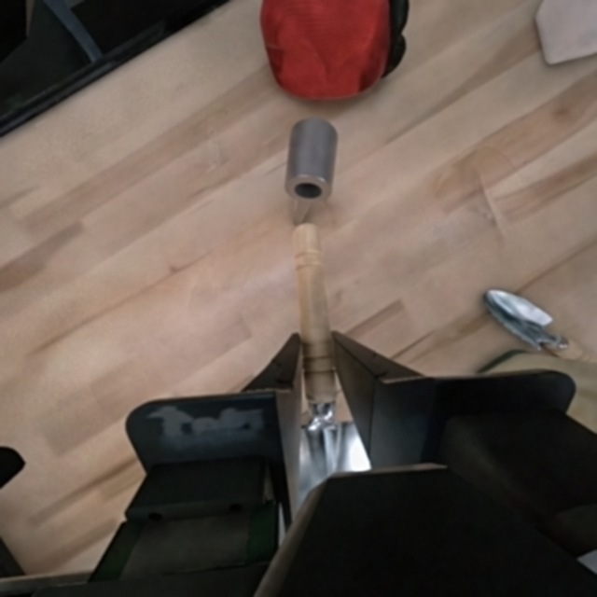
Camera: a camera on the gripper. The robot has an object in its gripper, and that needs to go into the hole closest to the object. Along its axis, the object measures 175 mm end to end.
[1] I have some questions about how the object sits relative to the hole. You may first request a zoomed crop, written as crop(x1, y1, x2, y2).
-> crop(200, 110, 420, 330)
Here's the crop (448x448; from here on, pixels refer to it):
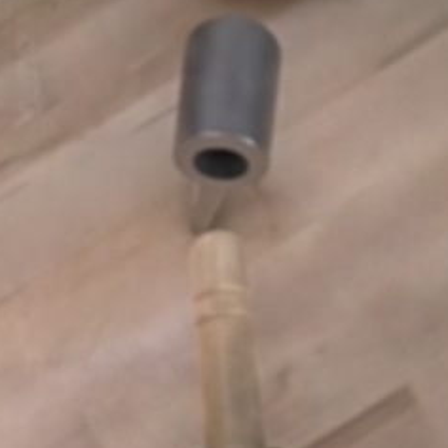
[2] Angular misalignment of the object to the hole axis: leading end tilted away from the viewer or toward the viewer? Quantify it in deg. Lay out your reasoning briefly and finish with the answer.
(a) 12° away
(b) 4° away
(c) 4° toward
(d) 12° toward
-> If it were straight, the object would be seen about 71° from end-on
It's seen about 59° from end-on
Its tail end leans 71 - 59 = 12° toward the viewer, so its leading end points away from the viewer
Answer: a
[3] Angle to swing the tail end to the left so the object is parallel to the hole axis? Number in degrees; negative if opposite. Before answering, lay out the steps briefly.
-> Leading end at x=216, y=240
50 mm back along its center line: x=230, y=404
If it were straight, that would be at x=198, y=405
The difference has a component of 30.3 px to the right
At about 3.45 px/mm, that's 30.3 / 3.45 = 8.8 mm
Its tail end leans asin(8.8 / 50) = 10° that way, so its leading end points to the left
Answer: 10
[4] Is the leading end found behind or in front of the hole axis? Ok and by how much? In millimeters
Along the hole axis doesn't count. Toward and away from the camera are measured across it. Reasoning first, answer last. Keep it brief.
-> Leading end at x=216, y=240, hole at x=220, y=165
Gap along the axis ≈ 24.0 mm
Pushed straight in, it lands at x=225, y=161
Its miss has a component of 4.1 px toward the viewer
Scale that way ≈ 1.8 px/mm
Offset = 4.1 / 1.8 = 2.3 mm
Answer: 2.3 mm in front
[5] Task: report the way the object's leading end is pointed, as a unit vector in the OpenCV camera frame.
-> [-0.07, -0.98, 0.20]
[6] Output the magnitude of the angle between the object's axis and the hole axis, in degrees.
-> 16
